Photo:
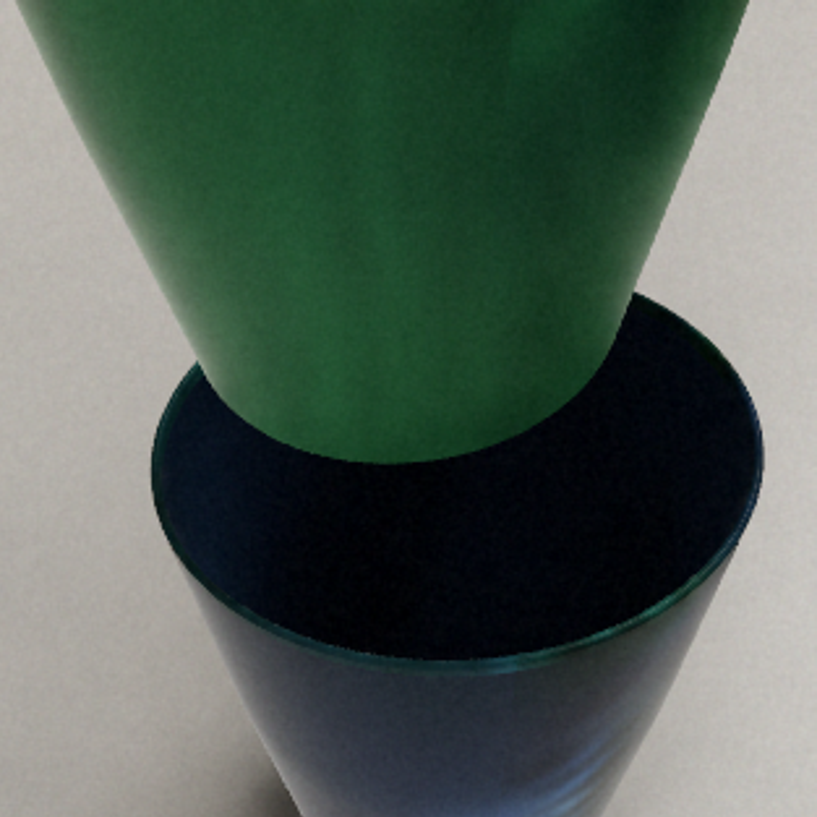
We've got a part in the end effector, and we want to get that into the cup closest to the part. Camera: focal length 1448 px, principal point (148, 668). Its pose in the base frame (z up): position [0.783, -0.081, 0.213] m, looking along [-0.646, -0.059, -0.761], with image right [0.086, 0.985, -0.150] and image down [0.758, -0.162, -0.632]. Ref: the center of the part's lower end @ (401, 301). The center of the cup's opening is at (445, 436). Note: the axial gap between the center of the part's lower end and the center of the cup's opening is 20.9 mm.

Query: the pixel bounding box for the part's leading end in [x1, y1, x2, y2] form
[191, 160, 623, 465]

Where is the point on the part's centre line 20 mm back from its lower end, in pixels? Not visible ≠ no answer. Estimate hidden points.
(396, 167)

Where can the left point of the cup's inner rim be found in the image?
(159, 446)

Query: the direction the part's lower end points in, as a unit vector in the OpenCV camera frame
[0.17, 0.53, 0.83]

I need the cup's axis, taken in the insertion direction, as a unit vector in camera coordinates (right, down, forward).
[0.15, 0.63, 0.76]

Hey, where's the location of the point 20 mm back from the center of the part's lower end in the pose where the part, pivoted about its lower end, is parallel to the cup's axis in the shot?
(398, 154)

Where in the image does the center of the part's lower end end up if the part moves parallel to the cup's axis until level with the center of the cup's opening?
(404, 430)

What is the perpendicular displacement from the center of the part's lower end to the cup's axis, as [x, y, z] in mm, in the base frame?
[2.5, 5.0, 0.0]

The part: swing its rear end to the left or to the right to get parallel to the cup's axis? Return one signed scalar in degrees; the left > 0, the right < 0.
-1

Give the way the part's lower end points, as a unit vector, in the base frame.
[-0.11, 0.04, -0.99]

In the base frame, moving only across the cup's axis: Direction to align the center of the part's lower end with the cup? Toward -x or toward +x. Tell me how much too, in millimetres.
2.5 mm +x

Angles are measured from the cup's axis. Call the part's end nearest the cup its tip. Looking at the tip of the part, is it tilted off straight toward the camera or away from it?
Away

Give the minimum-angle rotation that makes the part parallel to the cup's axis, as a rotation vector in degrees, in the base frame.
[-2, -7, 0]

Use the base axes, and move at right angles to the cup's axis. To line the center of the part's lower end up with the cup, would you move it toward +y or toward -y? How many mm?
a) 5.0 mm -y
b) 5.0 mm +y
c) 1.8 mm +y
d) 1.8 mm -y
b

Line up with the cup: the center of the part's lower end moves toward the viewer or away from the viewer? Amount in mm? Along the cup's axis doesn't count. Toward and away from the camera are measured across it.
1.4 mm toward

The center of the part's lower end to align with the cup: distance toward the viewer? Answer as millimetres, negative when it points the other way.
1.4
